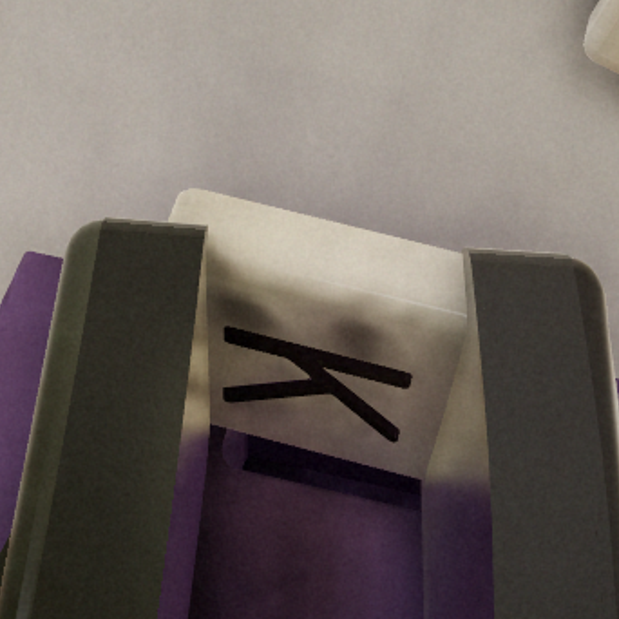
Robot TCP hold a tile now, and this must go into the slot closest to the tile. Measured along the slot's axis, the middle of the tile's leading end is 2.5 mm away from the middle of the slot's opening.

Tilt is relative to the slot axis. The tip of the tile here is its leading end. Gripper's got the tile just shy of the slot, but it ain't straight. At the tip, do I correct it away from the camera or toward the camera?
Toward
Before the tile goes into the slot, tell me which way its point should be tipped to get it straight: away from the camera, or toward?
Toward
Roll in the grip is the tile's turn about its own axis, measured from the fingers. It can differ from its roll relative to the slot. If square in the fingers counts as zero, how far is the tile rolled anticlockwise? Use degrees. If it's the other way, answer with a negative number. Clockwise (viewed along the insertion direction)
-13
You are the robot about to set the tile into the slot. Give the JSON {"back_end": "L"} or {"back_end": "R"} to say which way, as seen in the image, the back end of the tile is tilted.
{"back_end": "R"}
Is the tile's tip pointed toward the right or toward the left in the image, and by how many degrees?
Toward the left, 2°
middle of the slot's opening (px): (391, 452)
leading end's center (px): (312, 423)
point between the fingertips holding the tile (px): (316, 342)
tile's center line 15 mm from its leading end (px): (327, 297)
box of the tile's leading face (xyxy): [161, 357, 463, 493]
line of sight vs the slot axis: 31 deg
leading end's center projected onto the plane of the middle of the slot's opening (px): (311, 443)
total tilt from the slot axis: 4 deg
